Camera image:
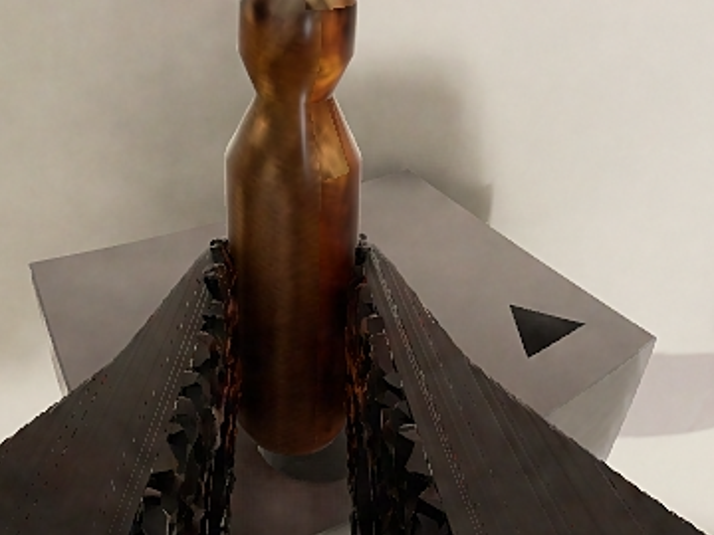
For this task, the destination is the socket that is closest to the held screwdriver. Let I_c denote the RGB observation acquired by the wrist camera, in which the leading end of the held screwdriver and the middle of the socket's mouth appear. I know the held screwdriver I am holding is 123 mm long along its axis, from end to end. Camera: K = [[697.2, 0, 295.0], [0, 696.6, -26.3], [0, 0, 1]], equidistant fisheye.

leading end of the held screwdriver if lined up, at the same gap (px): (317, 422)
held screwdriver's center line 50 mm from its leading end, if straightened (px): (293, 138)
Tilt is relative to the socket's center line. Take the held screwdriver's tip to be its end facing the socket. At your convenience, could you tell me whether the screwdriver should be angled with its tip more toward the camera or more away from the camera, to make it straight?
Away
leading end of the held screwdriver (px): (291, 423)
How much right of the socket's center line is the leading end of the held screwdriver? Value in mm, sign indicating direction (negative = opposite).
-3.8
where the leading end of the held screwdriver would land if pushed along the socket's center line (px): (291, 437)
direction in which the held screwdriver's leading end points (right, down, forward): [-0.01, 0.99, 0.12]
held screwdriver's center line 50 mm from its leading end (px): (295, 119)
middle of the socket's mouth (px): (316, 436)
